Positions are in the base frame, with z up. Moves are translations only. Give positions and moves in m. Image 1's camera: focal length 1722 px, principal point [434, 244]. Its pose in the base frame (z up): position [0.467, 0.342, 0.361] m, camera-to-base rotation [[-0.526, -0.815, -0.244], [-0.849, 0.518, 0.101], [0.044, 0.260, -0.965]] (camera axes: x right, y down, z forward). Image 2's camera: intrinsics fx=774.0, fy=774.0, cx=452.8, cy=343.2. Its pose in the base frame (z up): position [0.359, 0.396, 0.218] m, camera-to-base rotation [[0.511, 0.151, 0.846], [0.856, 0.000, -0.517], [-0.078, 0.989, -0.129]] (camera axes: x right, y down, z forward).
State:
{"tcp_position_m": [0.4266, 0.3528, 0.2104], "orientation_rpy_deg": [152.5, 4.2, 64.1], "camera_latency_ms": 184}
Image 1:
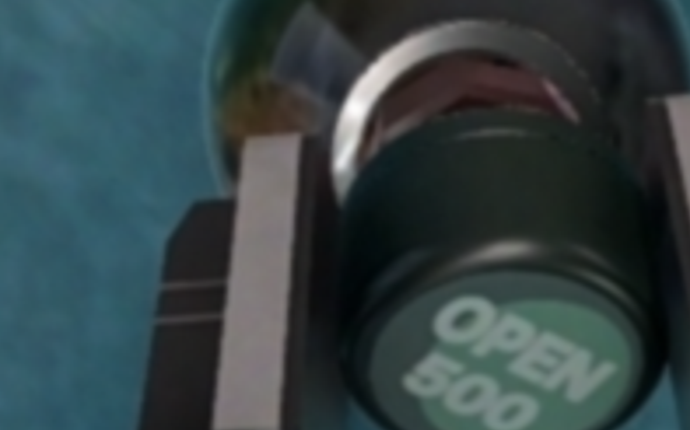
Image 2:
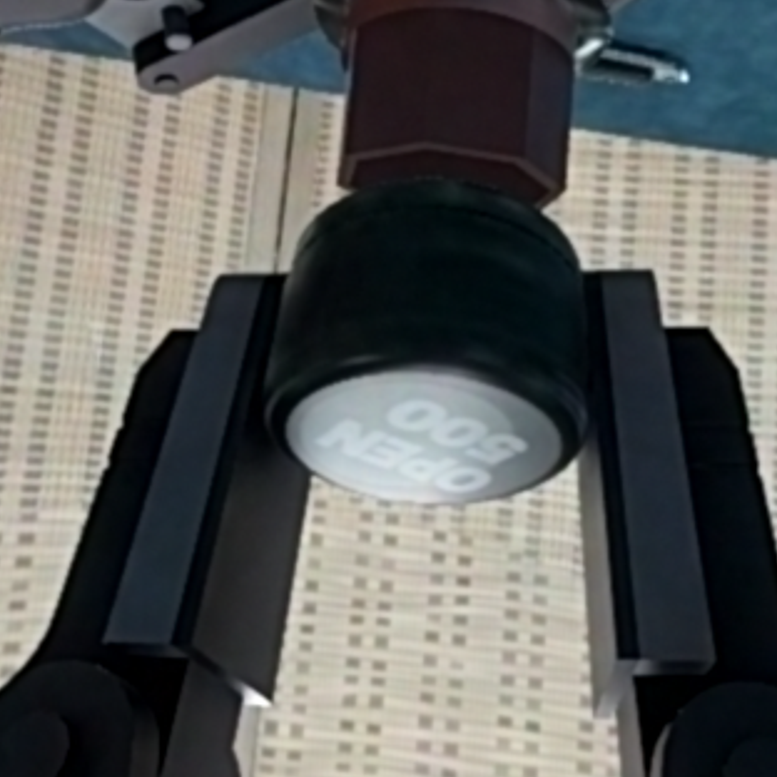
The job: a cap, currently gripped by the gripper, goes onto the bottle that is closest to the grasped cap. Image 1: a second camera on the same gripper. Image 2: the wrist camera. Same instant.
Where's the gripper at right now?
[0.4266, 0.3528, 0.2104]

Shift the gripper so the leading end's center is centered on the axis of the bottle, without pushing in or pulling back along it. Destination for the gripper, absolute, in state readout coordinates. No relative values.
[0.4270, 0.3530, 0.2104]
